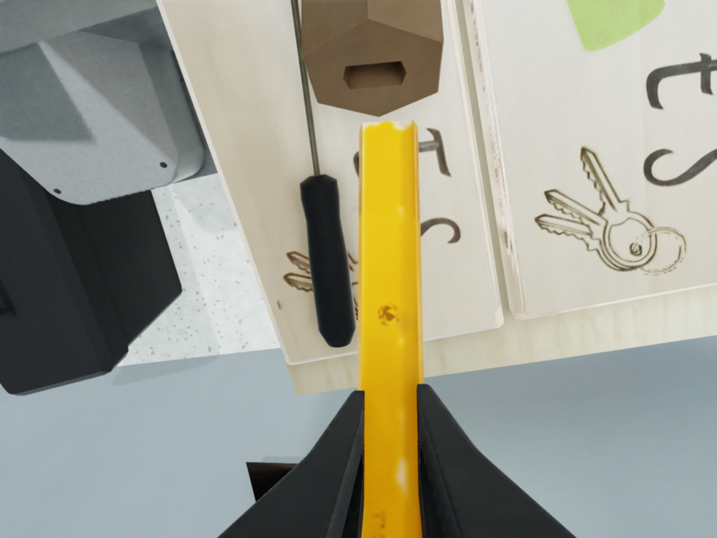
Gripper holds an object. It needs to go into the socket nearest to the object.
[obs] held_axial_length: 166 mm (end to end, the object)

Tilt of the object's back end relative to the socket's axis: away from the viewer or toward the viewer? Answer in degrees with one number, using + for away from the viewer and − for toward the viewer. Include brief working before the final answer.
Leading end at (388, 128)
50 mm back along its center line: (389, 300)
If it were straight, that would be at (396, 300)
The difference has a component of 0.4 px away from the viewer
At about 0.6 px/mm, that's 0.4 / 0.6 = 0.7 mm
Its back end leans asin(0.7 / 50) = 1° that way, so its leading end points toward the viewer
Answer: 1
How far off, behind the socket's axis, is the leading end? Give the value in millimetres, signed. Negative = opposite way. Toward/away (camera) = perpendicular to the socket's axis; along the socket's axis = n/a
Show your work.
Leading end at (388, 128), socket at (374, 75)
Gap along the axis ≈ 25.6 mm
Pushed straight in, it lands at (384, 52)
Its miss has a component of 22.6 px toward the viewer
Scale that way ≈ 2.14 px/mm
Offset = 22.6 / 2.14 = 10.6 mm
Answer: -10.6
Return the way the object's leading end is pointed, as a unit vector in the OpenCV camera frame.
[0.01, -0.98, 0.21]
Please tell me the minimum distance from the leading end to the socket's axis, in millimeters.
11.1
